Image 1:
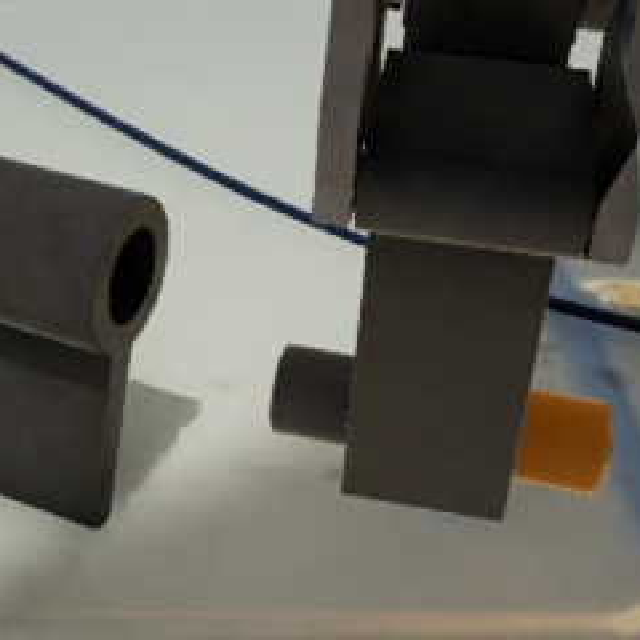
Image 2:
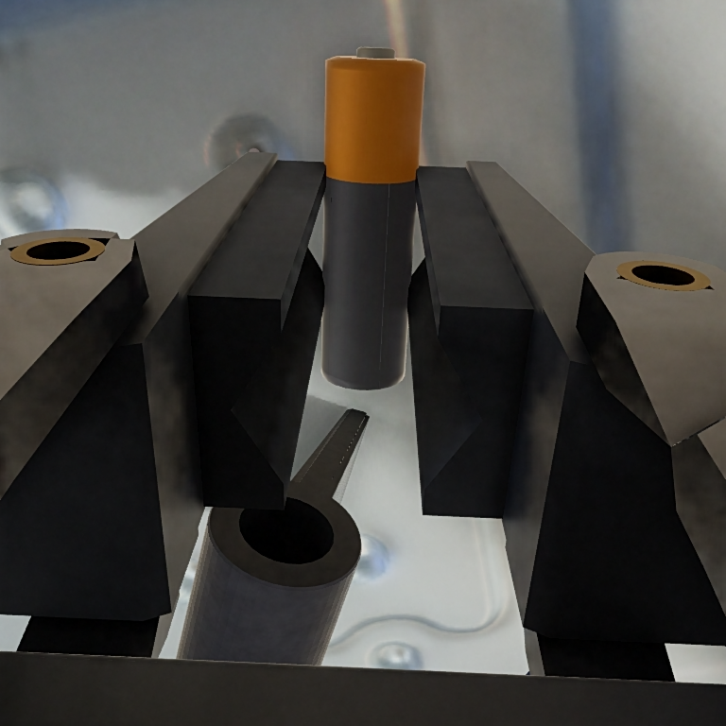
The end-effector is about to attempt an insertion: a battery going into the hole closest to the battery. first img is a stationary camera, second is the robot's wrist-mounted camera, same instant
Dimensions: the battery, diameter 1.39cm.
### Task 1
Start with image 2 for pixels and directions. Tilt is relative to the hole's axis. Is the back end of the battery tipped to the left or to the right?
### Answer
left

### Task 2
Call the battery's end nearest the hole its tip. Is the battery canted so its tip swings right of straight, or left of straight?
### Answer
Right

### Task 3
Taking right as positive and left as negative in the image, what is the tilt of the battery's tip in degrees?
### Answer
14°

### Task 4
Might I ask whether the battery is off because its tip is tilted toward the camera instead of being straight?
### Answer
Yes

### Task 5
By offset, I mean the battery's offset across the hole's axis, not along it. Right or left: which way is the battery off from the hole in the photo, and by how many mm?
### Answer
Right, 5 mm

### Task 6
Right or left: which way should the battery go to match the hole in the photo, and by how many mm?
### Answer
Left, 5 mm

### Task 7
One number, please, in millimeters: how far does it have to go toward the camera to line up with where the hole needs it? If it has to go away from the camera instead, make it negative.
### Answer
+9 mm

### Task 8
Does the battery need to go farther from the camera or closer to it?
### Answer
Closer to the camera, by 9 mm.
